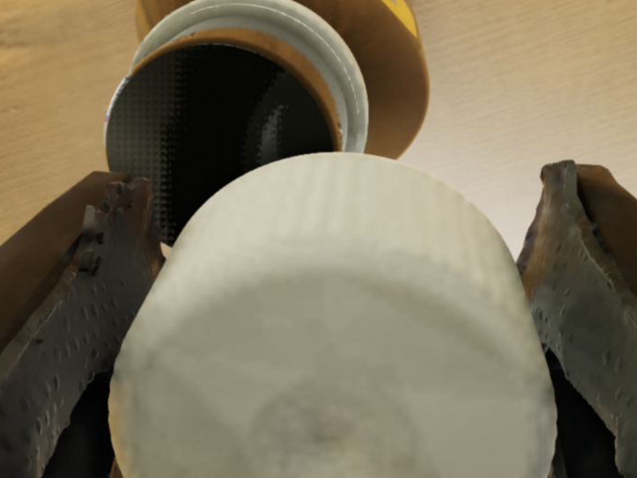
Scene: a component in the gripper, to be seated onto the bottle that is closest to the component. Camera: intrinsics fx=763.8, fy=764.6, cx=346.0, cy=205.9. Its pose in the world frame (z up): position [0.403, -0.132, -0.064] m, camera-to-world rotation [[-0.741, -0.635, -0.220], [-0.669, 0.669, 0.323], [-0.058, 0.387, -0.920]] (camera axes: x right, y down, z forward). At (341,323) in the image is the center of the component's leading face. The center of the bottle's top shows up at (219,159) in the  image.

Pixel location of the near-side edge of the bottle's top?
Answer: (254,44)

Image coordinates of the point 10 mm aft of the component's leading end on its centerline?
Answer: (333,397)

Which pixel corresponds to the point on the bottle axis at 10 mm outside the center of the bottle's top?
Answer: (196,195)

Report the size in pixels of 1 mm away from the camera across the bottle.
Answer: 8.9

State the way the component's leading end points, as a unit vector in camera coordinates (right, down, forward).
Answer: [0.04, -0.39, 0.92]

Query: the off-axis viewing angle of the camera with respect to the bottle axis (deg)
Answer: 23.1

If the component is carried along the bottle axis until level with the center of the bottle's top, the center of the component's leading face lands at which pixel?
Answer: (352,229)

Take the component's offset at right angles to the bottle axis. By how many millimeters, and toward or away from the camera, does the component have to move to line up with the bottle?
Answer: 2.5 mm toward the camera.

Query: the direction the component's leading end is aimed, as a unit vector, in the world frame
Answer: [0.01, 0.01, -1.00]

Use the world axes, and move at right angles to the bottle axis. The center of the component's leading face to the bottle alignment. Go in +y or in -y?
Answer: +y

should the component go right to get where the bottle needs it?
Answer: no

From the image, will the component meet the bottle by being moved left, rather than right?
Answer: Yes

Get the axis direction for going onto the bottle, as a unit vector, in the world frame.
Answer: [0.00, 0.00, -1.00]

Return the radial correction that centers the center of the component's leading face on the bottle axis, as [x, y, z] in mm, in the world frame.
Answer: [15.3, 3.7, 0.0]
